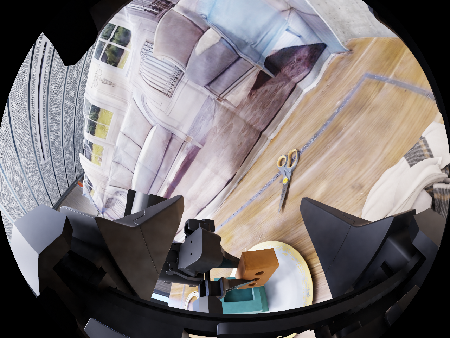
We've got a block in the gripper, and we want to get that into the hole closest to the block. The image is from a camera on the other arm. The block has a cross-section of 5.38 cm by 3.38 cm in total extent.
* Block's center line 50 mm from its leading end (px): (254, 271)
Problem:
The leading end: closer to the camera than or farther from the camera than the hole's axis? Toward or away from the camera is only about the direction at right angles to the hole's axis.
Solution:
Farther
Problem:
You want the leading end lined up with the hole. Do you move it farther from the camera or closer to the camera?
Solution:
Closer
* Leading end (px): (249, 280)
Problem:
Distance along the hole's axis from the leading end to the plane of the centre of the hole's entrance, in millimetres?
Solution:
Can't tell exactly from this far: probably 0 to 13 mm. A closer look would help.
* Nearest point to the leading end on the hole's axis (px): (239, 292)
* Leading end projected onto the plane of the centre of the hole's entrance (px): (248, 281)
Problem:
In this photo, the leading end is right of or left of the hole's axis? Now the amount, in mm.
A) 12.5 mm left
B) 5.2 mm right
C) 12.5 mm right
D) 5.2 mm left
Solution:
C
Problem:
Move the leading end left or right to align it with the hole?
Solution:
Left
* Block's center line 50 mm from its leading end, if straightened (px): (252, 271)
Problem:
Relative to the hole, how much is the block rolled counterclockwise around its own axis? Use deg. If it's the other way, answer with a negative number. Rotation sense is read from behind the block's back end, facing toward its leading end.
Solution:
+4
